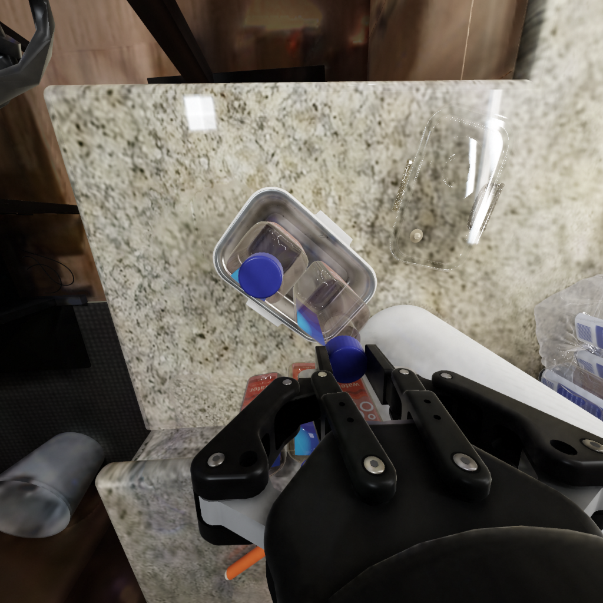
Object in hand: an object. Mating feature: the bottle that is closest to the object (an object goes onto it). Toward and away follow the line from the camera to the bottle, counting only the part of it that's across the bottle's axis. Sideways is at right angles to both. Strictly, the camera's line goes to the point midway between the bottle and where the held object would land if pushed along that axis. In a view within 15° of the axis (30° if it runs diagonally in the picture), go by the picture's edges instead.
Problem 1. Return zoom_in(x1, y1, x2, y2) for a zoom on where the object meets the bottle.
zoom_in(290, 300, 390, 400)
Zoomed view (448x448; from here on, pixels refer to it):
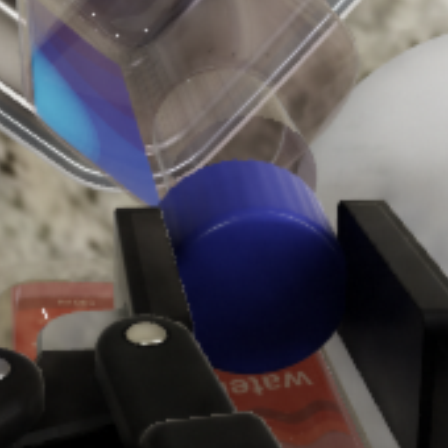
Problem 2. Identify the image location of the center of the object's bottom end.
[237, 241]
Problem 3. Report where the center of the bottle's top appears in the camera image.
[243, 184]
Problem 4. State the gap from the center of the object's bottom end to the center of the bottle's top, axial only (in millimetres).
4.6
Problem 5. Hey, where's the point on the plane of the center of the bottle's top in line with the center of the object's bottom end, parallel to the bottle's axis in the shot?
[231, 227]
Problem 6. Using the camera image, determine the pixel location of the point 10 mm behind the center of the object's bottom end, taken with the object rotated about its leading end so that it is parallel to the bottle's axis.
[250, 274]
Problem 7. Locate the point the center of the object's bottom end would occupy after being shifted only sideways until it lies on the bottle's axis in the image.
[249, 197]
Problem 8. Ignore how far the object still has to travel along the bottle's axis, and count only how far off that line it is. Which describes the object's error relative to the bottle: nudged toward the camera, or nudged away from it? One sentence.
It's nudged away from the camera.
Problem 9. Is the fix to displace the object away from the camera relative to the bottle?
No
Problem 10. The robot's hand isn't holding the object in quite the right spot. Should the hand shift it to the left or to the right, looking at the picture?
It should shift it to the right.
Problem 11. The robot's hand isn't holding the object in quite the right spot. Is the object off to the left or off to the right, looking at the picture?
It's off to the left.
